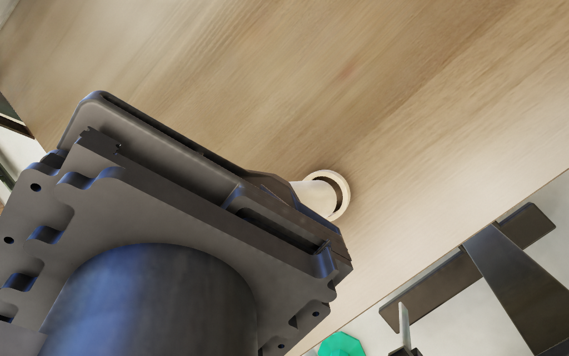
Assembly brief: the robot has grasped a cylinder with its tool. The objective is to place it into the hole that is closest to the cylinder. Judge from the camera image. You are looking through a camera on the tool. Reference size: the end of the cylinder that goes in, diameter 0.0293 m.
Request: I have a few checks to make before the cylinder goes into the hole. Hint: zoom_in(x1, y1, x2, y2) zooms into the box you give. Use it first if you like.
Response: zoom_in(280, 130, 380, 230)
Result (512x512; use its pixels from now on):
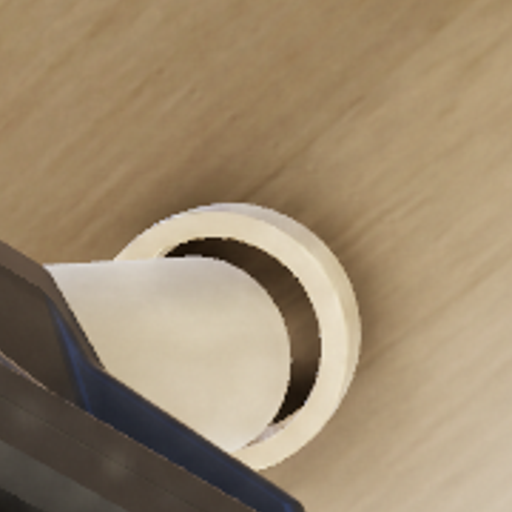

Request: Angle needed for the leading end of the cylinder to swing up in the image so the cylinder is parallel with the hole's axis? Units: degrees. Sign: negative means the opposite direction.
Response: 4

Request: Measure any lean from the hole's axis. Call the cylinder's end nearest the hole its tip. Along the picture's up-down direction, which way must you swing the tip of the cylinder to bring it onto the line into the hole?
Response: Upward

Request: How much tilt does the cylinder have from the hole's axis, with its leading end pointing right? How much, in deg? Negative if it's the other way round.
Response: 11

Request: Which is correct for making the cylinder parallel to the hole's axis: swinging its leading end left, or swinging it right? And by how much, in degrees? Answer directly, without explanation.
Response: Left, 11°
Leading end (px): (197, 356)
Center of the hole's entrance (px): (214, 344)
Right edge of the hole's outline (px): (322, 349)
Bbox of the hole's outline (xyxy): [112, 237, 321, 449]
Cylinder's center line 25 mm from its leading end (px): (124, 370)
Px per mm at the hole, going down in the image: 6.5
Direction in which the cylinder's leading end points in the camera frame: [0.48, -0.02, 0.88]

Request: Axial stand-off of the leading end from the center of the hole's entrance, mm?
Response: Can't tell exactly when looking along the axis: roughly 0 to 16 mm. A side view would help.
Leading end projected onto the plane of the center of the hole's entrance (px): (214, 344)
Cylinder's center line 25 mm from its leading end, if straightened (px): (158, 386)
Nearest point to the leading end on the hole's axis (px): (198, 356)
